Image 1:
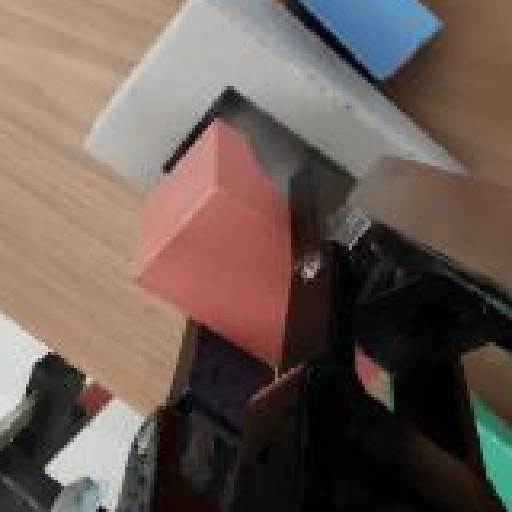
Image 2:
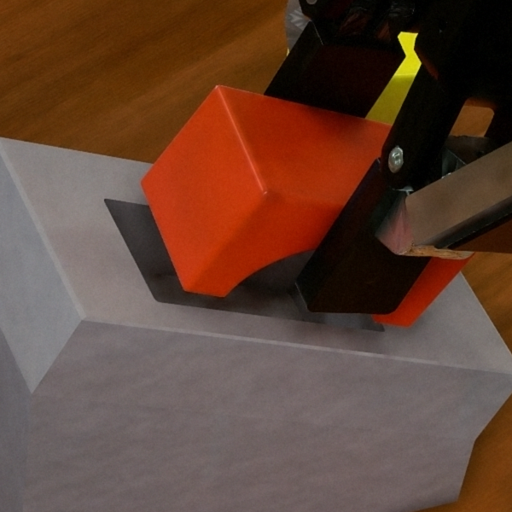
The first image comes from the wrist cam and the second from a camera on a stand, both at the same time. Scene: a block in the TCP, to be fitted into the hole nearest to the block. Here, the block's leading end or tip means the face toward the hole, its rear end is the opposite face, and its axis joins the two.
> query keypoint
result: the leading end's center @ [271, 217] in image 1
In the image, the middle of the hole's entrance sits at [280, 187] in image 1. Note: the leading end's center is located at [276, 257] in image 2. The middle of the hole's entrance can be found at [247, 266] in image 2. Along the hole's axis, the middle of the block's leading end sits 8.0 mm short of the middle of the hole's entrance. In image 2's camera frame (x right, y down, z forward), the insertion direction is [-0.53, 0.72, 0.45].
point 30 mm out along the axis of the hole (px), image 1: [300, 255]
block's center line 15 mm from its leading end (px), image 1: [276, 258]
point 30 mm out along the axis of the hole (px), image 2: [321, 160]
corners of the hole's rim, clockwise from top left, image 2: [102, 197], [329, 234], [386, 332], [155, 301]
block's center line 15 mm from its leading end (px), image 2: [317, 209]
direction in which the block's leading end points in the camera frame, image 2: [-0.58, 0.65, 0.49]
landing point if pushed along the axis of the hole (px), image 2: [256, 285]
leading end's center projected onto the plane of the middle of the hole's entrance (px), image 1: [267, 201]
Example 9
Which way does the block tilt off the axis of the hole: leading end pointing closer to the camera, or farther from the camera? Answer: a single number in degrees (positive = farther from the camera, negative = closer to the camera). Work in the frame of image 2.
3
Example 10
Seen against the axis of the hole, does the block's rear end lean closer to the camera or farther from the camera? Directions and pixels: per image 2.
closer
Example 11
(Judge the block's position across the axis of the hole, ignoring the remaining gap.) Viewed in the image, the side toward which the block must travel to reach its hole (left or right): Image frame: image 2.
Left
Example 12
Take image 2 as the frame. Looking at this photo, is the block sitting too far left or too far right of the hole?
It's sitting too far right.
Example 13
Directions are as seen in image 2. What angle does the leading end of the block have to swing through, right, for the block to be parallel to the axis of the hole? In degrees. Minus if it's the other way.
5
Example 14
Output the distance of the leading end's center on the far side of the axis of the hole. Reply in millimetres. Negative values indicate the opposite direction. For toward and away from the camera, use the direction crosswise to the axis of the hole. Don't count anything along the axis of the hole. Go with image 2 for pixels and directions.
-4
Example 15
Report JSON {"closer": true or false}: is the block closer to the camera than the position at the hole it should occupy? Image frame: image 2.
{"closer": true}
